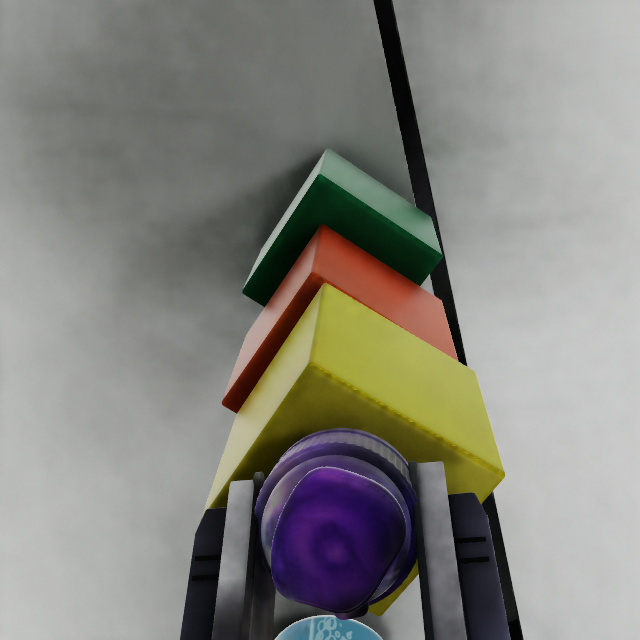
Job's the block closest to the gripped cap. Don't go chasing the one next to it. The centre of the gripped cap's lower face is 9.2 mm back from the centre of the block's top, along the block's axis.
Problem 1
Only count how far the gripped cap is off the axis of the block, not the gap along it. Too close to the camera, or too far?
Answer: Too close.

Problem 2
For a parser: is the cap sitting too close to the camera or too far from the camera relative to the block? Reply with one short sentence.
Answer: It is too close to the camera.

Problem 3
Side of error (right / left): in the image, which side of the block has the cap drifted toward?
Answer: Left

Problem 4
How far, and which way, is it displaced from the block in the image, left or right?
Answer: 1 mm left

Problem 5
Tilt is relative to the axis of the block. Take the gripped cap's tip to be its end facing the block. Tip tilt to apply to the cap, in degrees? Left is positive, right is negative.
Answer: +3°

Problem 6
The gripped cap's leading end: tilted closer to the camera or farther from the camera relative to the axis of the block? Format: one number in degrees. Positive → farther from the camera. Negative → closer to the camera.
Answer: 23

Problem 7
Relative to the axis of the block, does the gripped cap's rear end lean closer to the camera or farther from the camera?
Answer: closer

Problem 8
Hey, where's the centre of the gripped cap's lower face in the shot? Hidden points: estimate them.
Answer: (342, 504)

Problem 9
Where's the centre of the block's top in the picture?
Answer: (347, 501)

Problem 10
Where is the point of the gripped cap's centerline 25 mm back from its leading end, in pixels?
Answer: (332, 541)

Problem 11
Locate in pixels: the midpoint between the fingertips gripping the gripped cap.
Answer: (340, 491)

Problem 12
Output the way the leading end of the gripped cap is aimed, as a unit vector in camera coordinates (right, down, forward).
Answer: [0.10, 0.00, 1.00]

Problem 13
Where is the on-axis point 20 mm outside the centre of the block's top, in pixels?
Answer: (344, 565)

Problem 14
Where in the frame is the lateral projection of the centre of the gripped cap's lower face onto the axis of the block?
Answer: (346, 529)

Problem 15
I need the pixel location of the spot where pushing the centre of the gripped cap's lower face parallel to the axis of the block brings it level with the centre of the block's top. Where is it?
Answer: (344, 478)
